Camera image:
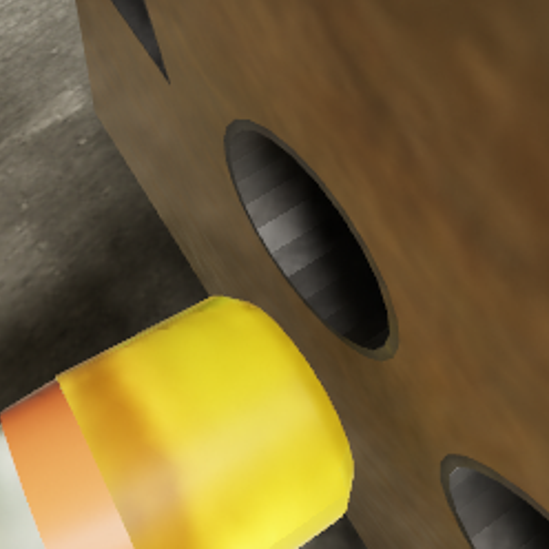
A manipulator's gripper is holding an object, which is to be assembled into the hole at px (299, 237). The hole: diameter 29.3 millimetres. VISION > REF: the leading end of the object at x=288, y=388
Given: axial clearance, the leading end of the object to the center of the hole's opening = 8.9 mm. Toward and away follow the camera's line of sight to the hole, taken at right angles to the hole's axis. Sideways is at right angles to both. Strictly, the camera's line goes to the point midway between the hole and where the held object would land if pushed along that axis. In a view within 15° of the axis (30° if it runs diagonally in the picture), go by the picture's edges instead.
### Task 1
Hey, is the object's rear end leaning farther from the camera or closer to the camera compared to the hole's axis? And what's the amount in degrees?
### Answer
5° closer
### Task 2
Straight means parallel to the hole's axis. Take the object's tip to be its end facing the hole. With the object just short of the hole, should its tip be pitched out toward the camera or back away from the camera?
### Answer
Out toward the camera
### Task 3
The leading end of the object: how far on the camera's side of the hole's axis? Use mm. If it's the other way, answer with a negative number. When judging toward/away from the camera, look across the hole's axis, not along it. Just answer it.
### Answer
-11.6
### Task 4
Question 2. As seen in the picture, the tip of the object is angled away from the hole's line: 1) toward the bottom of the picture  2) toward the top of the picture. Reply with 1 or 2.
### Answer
1
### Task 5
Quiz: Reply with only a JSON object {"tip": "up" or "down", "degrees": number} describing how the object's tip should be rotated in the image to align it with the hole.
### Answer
{"tip": "up", "degrees": 2}
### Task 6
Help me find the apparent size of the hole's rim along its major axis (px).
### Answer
260
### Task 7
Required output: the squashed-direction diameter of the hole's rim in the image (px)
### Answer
80
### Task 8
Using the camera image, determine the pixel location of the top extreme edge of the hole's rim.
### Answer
x=231, y=139
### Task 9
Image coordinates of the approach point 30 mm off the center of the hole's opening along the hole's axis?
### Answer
x=81, y=370
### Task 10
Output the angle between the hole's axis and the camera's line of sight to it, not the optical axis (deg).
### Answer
72
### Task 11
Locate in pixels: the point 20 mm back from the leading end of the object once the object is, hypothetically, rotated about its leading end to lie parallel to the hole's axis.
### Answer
x=152, y=478
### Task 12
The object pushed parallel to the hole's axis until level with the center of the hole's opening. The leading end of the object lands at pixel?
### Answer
x=344, y=351
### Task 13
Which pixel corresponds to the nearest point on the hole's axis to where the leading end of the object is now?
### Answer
x=238, y=274
